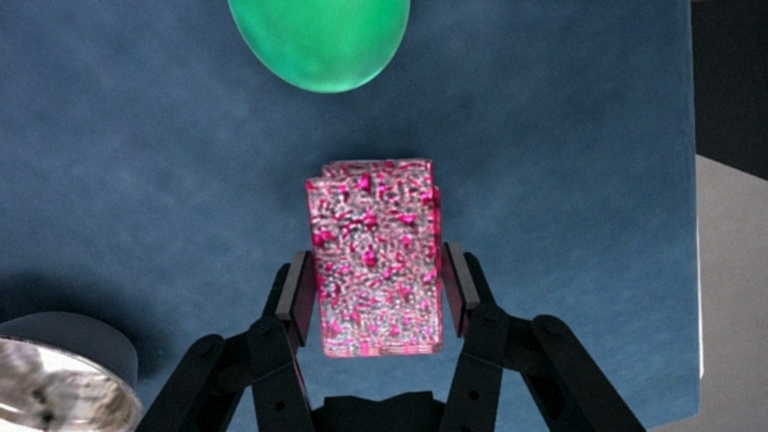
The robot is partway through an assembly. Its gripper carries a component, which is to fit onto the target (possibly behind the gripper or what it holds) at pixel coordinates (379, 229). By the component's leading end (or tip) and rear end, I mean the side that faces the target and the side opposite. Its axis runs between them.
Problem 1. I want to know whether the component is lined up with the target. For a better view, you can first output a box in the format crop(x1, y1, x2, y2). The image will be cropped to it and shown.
crop(180, 40, 550, 410)
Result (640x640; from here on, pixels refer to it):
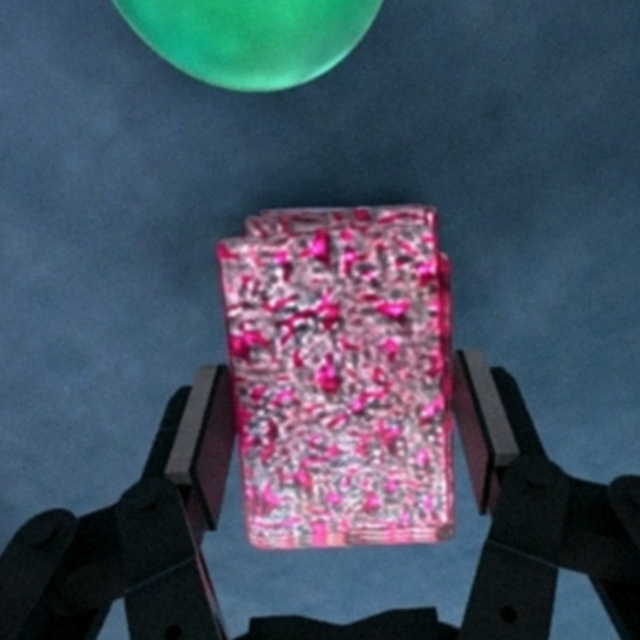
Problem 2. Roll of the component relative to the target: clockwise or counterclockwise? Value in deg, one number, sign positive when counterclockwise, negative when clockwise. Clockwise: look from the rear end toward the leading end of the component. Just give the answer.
-1
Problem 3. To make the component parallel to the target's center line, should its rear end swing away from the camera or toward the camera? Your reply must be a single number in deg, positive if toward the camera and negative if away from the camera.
-22
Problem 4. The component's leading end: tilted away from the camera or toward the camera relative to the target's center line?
away
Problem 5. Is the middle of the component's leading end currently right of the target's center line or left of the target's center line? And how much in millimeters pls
0 mm
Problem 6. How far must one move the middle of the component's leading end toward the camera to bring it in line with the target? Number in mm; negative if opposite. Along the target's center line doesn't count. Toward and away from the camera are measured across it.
-1
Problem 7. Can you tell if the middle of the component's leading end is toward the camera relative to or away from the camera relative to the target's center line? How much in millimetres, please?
toward, 1 mm
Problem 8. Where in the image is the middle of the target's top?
[344, 327]
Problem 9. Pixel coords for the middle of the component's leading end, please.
[349, 406]
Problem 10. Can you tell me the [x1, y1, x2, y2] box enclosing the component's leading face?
[232, 249, 454, 548]
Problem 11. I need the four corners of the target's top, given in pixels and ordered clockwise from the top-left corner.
[240, 216], [428, 202], [425, 412], [279, 423]
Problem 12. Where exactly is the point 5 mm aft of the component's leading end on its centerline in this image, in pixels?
[349, 412]
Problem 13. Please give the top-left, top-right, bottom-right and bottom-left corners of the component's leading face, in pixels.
[232, 259], [449, 249], [454, 539], [257, 548]
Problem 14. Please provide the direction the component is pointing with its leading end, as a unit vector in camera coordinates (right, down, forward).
[0.00, -0.16, 0.99]
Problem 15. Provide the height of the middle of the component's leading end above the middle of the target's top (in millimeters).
43 mm
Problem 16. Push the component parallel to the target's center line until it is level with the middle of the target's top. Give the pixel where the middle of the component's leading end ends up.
[344, 325]
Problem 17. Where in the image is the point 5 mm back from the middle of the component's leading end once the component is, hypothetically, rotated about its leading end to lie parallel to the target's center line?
[349, 418]
